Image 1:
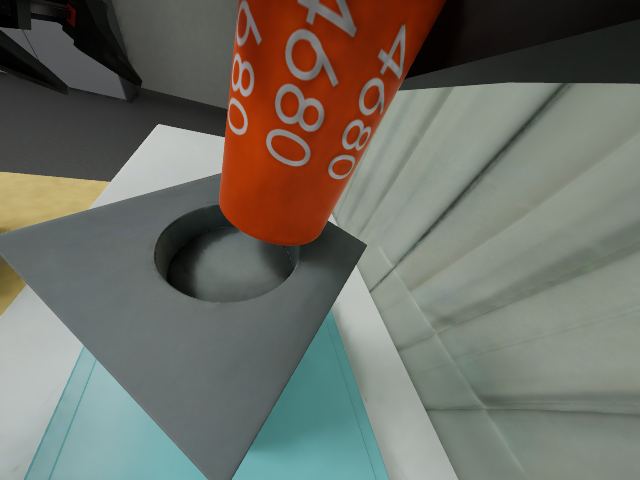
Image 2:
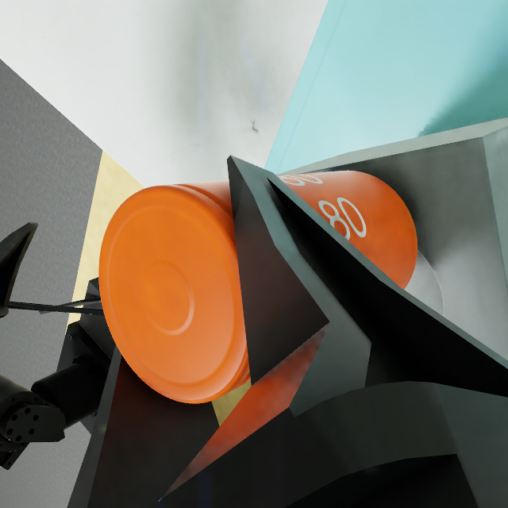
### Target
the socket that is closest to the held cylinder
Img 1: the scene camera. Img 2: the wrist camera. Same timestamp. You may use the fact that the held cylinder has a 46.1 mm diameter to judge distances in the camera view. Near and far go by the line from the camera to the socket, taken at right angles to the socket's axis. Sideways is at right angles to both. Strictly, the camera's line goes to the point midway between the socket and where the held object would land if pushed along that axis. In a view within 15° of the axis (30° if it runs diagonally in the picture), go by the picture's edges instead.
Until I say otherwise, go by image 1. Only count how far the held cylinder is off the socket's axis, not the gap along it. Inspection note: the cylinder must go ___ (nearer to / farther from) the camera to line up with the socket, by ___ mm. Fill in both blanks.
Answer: Nearer to, 15 mm

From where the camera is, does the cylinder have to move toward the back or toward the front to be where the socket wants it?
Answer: front

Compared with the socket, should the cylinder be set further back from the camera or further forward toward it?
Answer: Further forward

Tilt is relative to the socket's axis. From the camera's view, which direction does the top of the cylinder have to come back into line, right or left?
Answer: Left

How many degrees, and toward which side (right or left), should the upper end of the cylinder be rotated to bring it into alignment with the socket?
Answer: 7° to the left

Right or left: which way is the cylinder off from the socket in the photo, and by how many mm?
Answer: Right, 14 mm

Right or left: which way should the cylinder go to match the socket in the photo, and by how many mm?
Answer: Left, 14 mm

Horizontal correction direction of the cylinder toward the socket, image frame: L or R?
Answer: L

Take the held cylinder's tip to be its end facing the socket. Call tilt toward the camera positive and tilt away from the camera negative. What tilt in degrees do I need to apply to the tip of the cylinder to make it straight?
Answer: -4°

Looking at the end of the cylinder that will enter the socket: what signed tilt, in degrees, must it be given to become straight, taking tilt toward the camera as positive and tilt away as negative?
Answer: -4°
